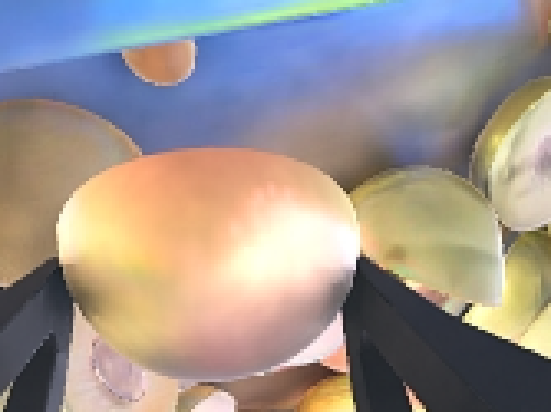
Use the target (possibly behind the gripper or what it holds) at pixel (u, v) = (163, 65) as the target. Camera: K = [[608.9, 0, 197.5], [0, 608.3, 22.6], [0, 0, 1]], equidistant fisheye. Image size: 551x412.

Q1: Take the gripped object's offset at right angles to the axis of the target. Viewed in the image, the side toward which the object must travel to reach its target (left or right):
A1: Right

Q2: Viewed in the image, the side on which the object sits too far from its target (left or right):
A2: Left

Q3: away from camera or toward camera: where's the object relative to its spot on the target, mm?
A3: away from camera, 4.1 mm

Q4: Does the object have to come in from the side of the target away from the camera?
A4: Yes

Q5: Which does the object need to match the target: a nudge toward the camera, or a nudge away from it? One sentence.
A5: It needs a nudge toward the camera.

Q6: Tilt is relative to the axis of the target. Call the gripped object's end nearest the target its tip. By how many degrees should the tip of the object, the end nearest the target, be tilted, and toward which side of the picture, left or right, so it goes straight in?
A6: 14.8° to the left

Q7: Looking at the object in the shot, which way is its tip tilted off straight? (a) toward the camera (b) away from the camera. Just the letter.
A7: a
